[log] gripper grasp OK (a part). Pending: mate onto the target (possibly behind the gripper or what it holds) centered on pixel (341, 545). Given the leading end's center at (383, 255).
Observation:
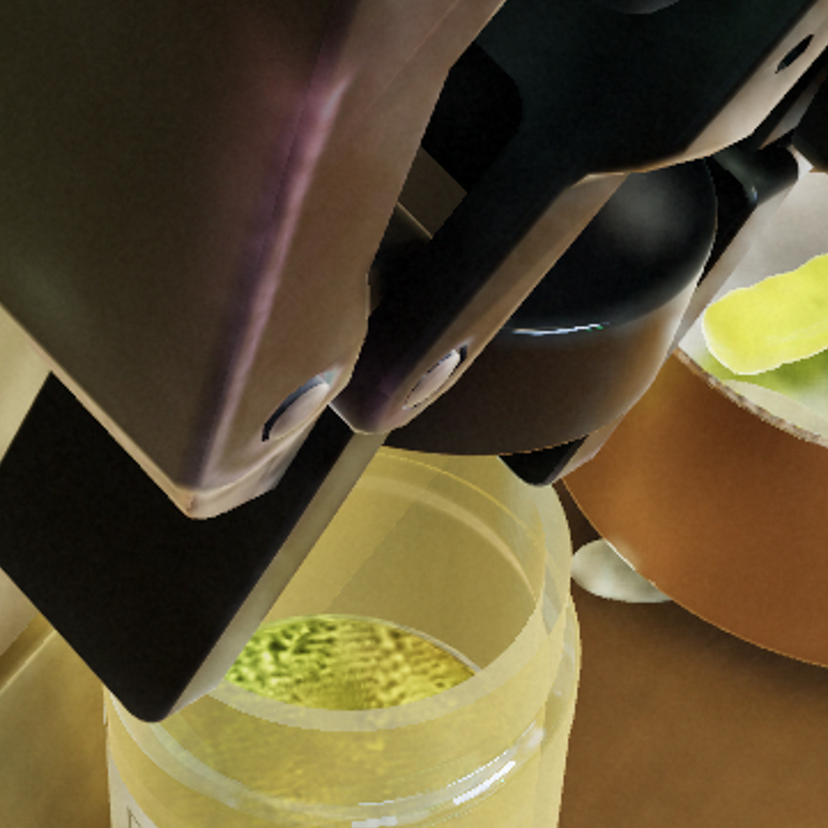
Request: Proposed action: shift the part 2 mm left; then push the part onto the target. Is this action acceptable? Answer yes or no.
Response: No. Tilt the part's back end 14 degrees left and 8 degrees towards the camera, pivoting on its leading end. Then make that move, and push it straight on.
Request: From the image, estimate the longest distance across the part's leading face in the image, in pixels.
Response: 591 px
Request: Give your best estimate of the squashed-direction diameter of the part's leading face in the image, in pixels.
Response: 346 px
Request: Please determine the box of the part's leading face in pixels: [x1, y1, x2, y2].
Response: [98, 78, 666, 458]
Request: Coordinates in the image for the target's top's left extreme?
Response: (113, 536)
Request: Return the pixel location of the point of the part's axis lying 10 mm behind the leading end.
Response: (420, 150)
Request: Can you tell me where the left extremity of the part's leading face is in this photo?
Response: (97, 190)
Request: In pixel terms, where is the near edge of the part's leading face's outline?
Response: (388, 450)
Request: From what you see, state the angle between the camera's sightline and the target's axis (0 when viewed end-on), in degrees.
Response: 39 degrees
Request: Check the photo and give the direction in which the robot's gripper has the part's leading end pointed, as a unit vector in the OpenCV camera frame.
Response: [-0.20, 0.74, 0.65]
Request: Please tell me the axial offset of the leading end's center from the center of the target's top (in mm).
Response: 36 mm
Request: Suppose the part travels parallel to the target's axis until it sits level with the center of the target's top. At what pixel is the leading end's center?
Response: (370, 558)
